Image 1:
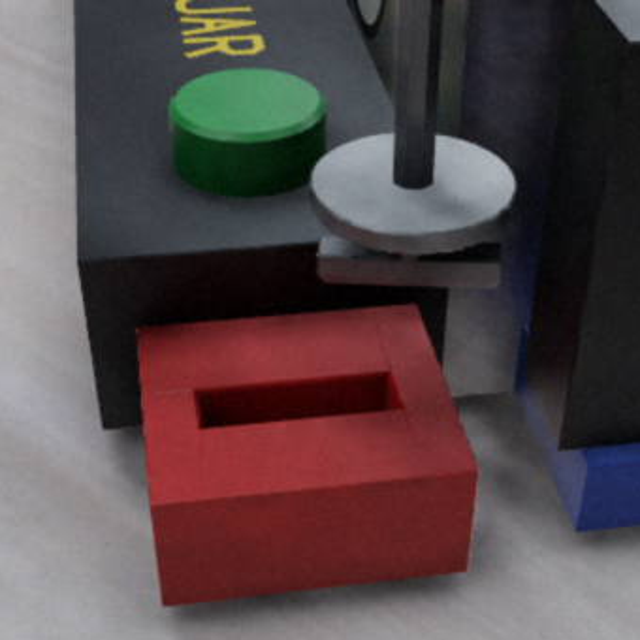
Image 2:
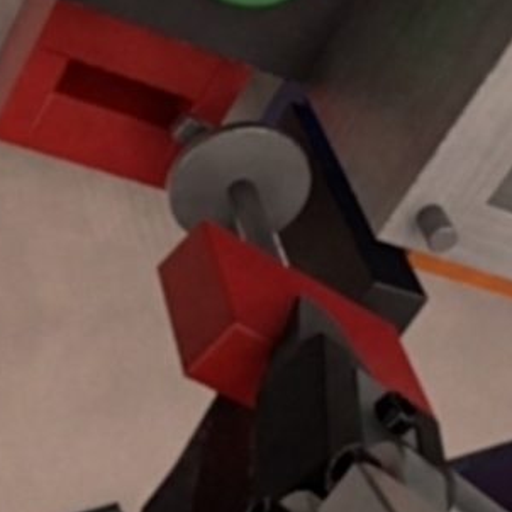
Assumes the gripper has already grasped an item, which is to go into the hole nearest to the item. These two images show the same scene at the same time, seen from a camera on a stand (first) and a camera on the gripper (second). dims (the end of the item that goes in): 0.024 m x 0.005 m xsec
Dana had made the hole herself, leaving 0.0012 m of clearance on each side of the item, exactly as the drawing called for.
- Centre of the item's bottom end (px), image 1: (408, 280)
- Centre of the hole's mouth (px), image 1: (297, 398)
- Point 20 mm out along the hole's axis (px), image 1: (295, 274)
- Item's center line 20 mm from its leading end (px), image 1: (414, 142)
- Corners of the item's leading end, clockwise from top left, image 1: (321, 268), (496, 274), (497, 293), (319, 286)
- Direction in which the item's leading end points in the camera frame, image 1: [-0.01, 0.75, 0.66]
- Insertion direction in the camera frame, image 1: [-0.01, 0.75, 0.66]
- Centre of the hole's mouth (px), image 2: (126, 96)
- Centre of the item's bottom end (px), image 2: (223, 143)
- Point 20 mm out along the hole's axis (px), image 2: (143, 156)
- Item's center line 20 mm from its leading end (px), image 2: (247, 207)
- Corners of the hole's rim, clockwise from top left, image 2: (70, 58), (196, 101), (178, 132), (53, 91)
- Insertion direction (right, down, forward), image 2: [-0.24, -0.57, 0.79]
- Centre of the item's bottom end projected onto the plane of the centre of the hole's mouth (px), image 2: (208, 101)
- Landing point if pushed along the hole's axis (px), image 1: (403, 367)

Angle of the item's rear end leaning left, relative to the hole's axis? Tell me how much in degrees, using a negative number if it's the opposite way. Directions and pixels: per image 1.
1

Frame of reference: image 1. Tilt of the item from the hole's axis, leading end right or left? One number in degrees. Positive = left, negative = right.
-1

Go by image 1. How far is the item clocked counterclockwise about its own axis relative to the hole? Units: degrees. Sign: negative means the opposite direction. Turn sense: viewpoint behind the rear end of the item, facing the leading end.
-13

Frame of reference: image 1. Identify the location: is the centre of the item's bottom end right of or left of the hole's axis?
Right

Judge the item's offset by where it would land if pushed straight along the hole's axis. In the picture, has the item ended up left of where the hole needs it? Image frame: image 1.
No

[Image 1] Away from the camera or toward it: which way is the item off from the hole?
away

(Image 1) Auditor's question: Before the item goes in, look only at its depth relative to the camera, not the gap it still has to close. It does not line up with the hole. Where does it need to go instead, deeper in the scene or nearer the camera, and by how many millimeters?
Nearer the camera, 8 mm
